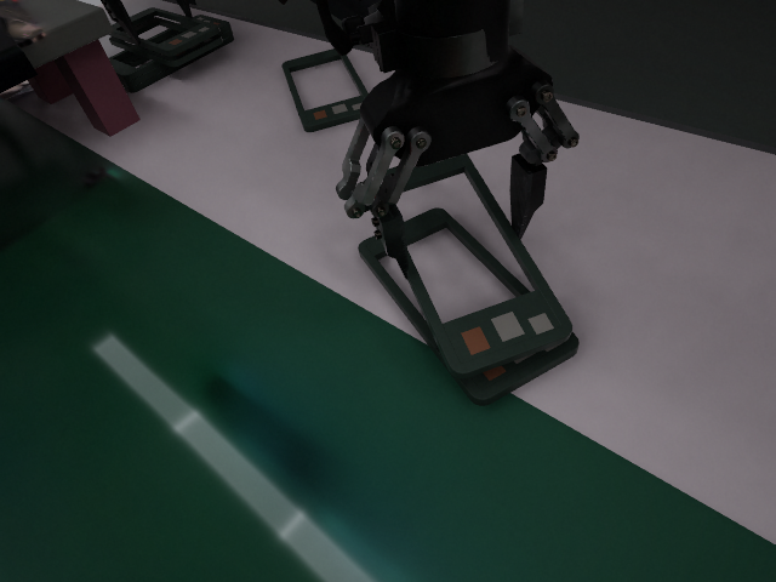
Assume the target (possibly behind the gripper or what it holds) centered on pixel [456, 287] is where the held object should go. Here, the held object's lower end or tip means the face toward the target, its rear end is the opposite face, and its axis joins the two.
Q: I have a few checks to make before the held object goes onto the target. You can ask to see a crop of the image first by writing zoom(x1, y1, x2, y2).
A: zoom(260, 90, 680, 510)
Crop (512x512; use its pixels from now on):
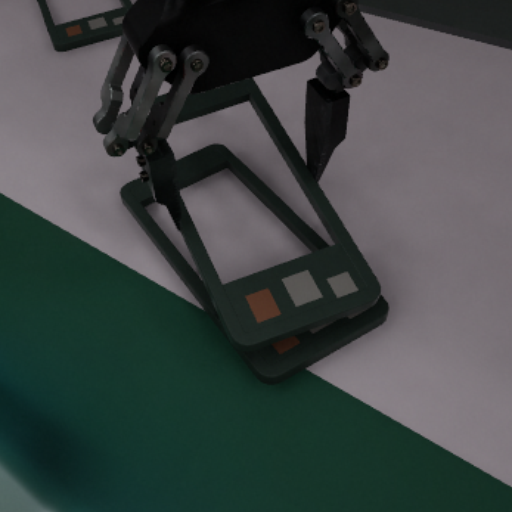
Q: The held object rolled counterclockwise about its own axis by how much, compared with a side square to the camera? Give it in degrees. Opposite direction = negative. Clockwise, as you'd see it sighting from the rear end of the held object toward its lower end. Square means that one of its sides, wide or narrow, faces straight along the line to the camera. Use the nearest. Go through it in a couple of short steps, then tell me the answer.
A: Across its lower end, its midline runs from [175, 220] to [307, 175]
Square to the camera, that would run from [171, 194] to [315, 201]
So it's rolled about 26° counterclockwise
=> +26
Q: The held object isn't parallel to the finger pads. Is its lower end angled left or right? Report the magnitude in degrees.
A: 0°
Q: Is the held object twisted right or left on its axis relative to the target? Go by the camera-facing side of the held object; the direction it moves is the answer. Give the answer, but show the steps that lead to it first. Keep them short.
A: Across its lower end, its midline runs from [175, 220] to [307, 175]
Matched to the target, that would run from [180, 229] to [301, 166]
So it's rolled about 10° left
=> left
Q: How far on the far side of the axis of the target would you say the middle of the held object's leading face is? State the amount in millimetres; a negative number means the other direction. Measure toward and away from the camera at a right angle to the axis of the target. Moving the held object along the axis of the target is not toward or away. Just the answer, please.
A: +7.6
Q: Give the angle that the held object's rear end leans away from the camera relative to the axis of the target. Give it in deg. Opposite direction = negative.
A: -11
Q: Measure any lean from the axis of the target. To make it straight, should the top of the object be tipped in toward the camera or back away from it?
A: It should be tipped 11 degrees back away from the camera.
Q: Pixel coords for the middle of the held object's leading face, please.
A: [242, 197]
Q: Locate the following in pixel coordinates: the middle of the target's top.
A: [239, 240]
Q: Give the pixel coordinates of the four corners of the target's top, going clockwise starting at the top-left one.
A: [114, 187], [219, 138], [398, 307], [266, 383]
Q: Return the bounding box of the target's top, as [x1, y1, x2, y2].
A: [114, 138, 398, 383]
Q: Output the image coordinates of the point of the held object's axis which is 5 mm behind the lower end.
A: [242, 192]
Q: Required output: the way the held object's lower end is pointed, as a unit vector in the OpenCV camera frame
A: [0.08, 0.52, 0.85]
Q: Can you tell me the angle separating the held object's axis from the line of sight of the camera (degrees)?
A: 35°
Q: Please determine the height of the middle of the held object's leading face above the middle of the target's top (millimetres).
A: 25.5 mm
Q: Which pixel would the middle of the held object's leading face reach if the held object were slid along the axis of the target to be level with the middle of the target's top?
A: [244, 230]
